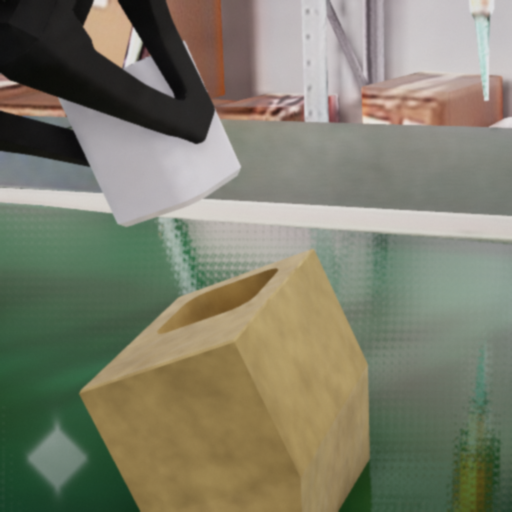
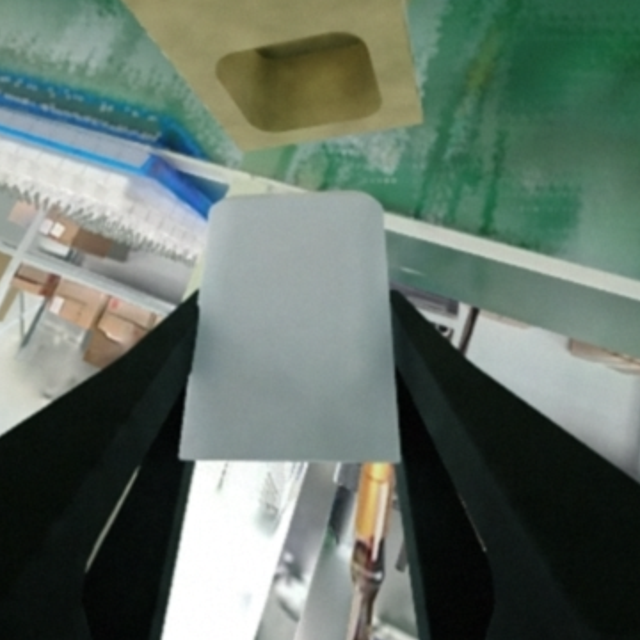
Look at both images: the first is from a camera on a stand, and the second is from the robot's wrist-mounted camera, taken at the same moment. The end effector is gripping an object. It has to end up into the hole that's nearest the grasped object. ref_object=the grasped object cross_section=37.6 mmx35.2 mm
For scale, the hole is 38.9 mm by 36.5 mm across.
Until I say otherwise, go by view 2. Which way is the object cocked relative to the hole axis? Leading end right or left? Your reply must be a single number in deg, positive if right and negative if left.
1
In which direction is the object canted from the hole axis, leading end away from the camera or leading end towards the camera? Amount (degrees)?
Towards, 1 deg
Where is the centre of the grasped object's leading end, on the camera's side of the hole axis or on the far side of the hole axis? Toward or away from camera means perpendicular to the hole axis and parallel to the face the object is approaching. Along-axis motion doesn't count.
Far side
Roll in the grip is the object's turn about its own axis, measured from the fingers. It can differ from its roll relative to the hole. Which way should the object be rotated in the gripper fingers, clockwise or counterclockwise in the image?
Clockwise
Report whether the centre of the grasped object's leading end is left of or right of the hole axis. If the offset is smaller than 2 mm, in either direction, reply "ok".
ok
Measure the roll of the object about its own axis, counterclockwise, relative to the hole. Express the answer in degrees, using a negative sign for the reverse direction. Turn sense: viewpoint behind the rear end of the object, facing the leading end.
-9
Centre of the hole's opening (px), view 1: (218, 300)
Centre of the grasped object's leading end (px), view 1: (181, 200)
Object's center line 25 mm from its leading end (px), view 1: (150, 131)
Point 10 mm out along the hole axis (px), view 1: (205, 274)
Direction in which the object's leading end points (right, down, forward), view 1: [0.40, 0.90, 0.19]
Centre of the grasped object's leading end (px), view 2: (301, 221)
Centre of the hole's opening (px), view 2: (302, 88)
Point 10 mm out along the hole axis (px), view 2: (302, 120)
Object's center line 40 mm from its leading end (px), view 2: (297, 414)
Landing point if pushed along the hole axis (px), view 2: (301, 100)
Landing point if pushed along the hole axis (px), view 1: (227, 293)
